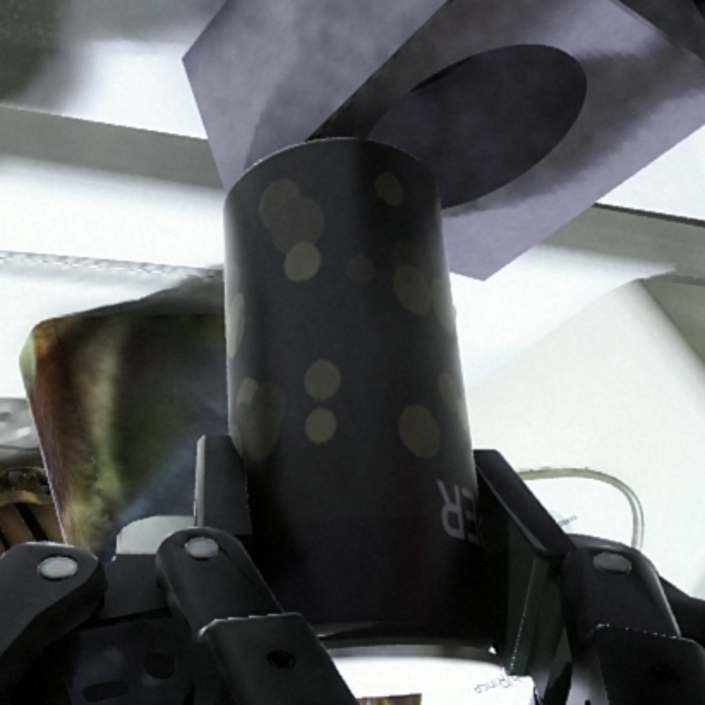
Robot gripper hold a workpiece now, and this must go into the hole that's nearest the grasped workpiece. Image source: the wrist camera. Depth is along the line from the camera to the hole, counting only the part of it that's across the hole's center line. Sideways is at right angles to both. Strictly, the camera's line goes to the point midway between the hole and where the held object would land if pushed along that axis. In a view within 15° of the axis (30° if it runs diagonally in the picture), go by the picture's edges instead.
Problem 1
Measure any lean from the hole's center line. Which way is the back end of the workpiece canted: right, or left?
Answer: It's canted left.
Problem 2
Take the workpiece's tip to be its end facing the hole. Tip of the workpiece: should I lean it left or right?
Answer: Left.
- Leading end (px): (327, 200)
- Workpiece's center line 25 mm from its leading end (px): (339, 317)
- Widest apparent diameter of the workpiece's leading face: 210 px
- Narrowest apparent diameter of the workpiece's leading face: 121 px
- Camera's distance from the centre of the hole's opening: 20.3 cm
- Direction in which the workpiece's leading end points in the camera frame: [-0.04, -0.93, 0.35]
